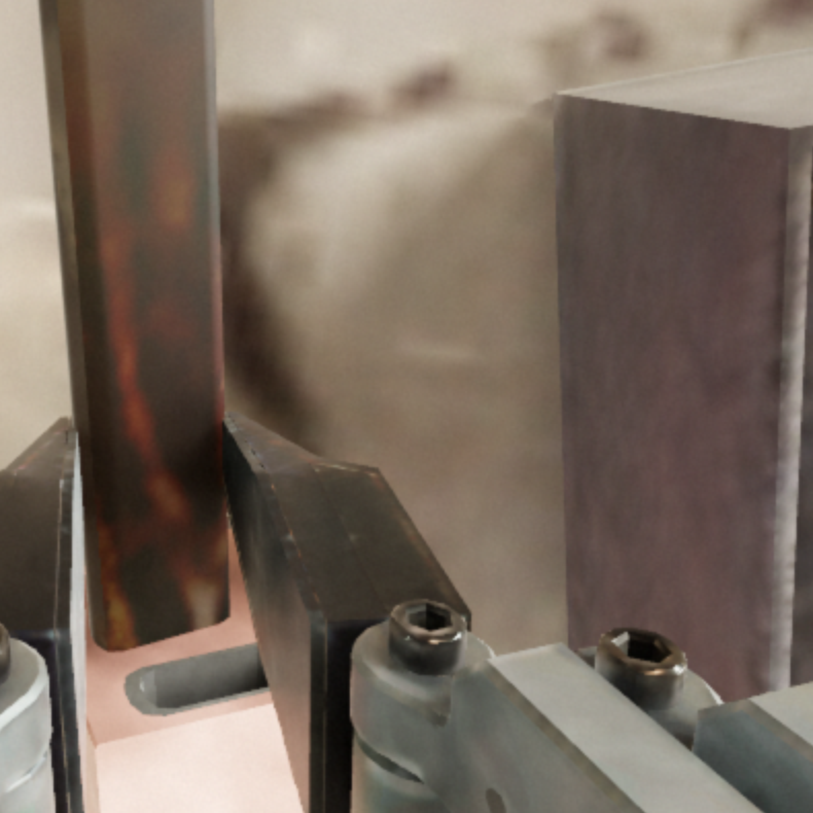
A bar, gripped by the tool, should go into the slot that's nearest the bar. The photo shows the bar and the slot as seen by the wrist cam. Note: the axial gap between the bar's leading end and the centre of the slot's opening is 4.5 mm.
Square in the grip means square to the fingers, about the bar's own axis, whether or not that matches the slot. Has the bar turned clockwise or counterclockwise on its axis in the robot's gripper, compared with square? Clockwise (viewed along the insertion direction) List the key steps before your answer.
Across its leading end, its midline runs from [93, 640] to [225, 602]
Square in the fingers, that would run from [89, 626] to [232, 616]
So it's rolled about 19° counterclockwise
Answer: counterclockwise
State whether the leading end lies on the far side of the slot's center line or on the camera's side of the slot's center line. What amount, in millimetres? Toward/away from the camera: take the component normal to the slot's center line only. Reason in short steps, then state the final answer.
Leading end at [160, 621], slot at [217, 676]
Gap along the axis ≈ 4.5 mm
Pushed straight in, it lands at [162, 649]
Its miss has a component of 28.5 px away from the camera
Scale that way ≈ 4.49 px/mm
Offset = 28.5 / 4.49 = 6.3 mm
Answer: 6.3 mm to the far side
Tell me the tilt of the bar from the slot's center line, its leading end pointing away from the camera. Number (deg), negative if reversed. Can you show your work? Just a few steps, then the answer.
Leading end at [160, 621]
50 mm back along its center line: [142, 278]
If it were straight, that would be at [140, 271]
The difference has a component of 5.7 px towards the camera
At about 2.0 px/mm, that's 5.7 / 2.0 = 2.8 mm
Its tail end leans asin(2.8 / 50) = 3° that way, so its leading end points away from the camera
Answer: 3
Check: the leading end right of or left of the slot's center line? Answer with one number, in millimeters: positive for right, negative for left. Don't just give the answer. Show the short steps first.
Leading end at [160, 621], slot at [217, 676]
Gap along the axis ≈ 4.5 mm
Pushed straight in, it lands at [162, 649]
Its miss has a component of 53.7 px left
Scale that way ≈ 7.34 px/mm
Offset = 53.7 / 7.34 = 7.3 mm
Answer: -7.3
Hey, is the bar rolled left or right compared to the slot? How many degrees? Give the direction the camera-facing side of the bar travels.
5° right
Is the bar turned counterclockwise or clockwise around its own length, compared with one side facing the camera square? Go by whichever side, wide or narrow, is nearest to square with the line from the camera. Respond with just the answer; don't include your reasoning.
counterclockwise
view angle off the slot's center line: 54°
